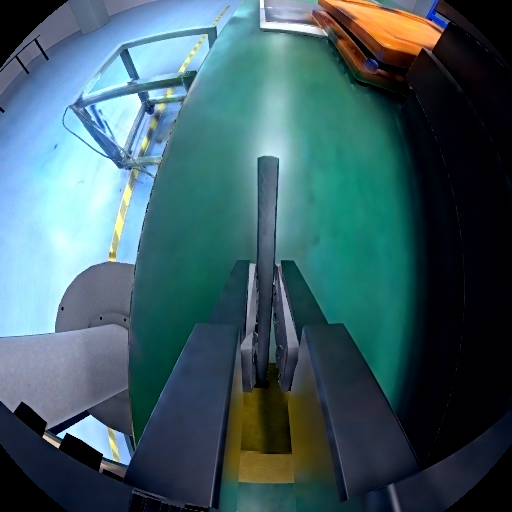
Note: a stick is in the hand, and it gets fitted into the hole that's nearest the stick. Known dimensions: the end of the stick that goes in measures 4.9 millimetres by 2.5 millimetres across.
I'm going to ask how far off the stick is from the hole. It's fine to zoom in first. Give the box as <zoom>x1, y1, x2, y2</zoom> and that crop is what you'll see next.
<zoom>210, 290, 320, 400</zoom>
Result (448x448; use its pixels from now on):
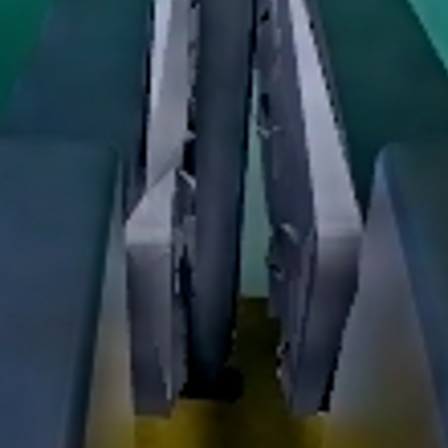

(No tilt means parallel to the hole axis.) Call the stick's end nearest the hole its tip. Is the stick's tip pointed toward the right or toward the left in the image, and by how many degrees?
Toward the right, 6°

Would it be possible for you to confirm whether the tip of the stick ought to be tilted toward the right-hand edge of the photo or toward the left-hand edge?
It ought to be tilted toward the left-hand edge.

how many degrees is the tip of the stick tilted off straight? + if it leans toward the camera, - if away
+10°

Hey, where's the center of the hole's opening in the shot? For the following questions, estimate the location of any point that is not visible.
[206, 382]

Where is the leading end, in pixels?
[206, 381]

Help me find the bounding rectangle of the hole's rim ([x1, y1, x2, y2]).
[170, 363, 242, 401]

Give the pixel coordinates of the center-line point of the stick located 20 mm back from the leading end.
[215, 199]

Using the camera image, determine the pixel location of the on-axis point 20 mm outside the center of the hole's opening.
[234, 227]

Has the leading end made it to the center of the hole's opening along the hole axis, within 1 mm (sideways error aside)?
yes

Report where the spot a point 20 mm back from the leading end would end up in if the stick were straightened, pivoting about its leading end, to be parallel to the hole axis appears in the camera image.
[234, 224]

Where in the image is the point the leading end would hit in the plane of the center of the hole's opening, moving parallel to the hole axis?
[206, 383]
